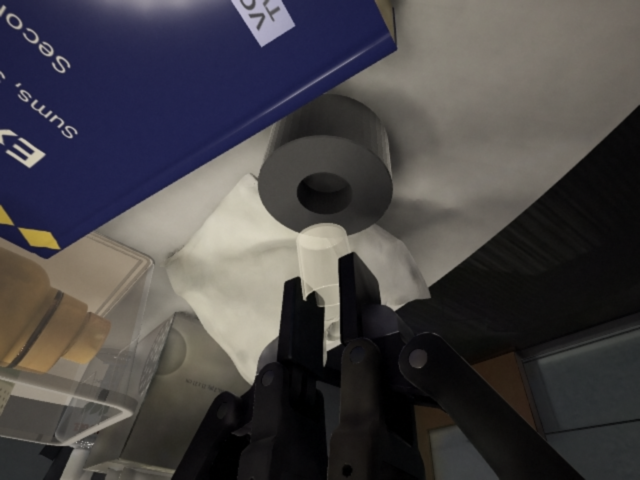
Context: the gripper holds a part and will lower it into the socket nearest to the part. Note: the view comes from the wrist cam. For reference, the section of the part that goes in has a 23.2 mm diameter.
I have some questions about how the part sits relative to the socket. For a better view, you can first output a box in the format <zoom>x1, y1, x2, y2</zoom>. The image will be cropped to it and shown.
<zoom>240, 150, 430, 340</zoom>
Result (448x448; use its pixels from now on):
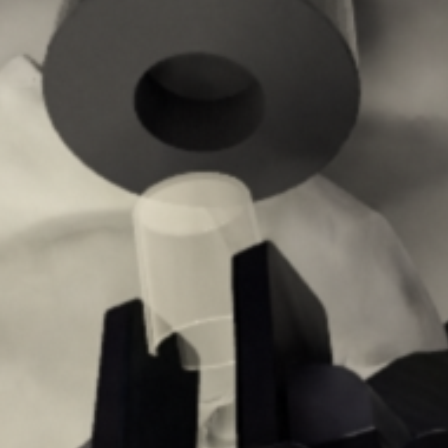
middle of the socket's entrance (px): (199, 105)
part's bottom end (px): (191, 202)
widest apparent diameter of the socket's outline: 132 px
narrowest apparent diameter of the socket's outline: 98 px
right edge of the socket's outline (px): (265, 110)
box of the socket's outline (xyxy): [133, 52, 265, 152]
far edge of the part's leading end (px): (186, 232)
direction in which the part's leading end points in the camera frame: [-0.15, -0.85, 0.50]
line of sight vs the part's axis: 59°
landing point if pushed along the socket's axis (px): (199, 106)
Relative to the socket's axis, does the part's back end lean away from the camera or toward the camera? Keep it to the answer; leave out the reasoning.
away
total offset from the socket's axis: 0.3 mm
